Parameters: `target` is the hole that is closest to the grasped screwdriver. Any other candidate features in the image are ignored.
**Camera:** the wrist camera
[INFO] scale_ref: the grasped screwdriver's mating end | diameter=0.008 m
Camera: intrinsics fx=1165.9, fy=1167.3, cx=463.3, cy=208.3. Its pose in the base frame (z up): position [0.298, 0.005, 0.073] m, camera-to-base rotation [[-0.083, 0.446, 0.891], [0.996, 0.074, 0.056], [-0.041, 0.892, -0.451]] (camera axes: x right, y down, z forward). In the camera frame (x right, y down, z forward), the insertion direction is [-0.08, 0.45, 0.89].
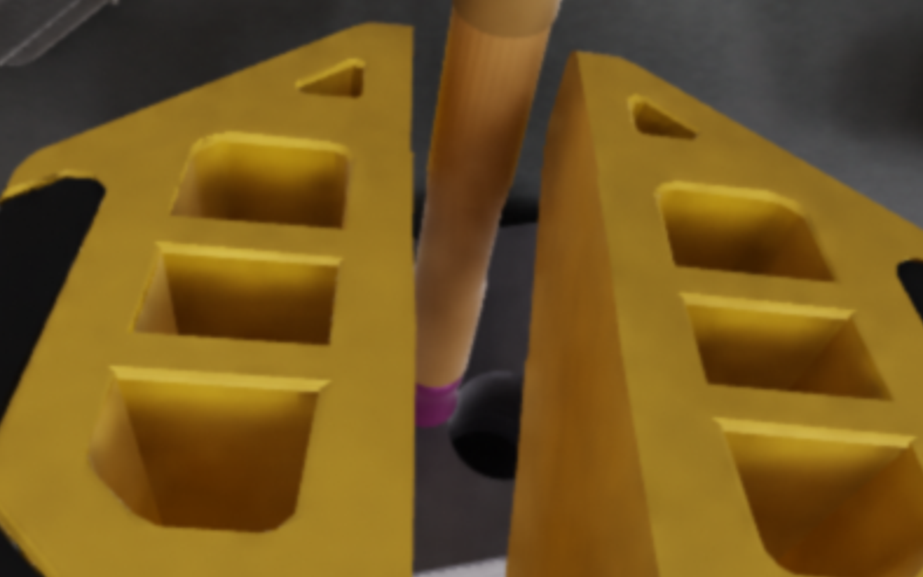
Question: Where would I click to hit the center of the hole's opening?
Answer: [503, 424]
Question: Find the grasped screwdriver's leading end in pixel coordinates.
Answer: [424, 400]
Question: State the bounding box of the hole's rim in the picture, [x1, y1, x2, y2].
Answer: [447, 371, 558, 479]
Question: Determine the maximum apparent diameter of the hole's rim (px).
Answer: 112
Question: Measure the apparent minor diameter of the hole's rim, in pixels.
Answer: 107
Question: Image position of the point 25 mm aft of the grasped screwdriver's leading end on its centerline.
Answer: [448, 280]
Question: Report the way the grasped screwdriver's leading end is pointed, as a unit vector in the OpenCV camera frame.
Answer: [-0.13, 0.63, 0.77]
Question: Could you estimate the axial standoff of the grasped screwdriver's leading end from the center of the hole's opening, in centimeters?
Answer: 0.16
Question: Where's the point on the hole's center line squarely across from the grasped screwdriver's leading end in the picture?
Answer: [504, 420]
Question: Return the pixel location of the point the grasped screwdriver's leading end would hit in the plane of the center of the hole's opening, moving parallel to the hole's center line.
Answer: [423, 404]
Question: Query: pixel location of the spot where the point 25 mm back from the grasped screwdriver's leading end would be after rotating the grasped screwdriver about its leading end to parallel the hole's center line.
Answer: [437, 327]
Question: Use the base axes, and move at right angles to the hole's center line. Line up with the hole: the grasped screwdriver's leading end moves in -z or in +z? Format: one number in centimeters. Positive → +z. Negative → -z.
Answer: 0.18
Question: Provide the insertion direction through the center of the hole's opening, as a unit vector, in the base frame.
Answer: [1.00, 0.00, 0.00]
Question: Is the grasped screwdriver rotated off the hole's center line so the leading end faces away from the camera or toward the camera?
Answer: toward
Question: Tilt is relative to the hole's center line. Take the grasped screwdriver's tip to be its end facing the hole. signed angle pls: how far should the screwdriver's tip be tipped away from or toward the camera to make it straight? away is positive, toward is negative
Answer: +13.0°
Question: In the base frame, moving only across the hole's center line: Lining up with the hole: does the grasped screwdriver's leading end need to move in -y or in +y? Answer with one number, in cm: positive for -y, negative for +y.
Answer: -0.98
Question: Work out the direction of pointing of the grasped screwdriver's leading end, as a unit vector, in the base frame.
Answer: [0.97, -0.04, 0.22]
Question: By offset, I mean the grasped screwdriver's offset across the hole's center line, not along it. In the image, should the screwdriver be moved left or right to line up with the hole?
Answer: Right
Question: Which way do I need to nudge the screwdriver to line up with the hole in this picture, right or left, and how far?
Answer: Right, 10.0 mm
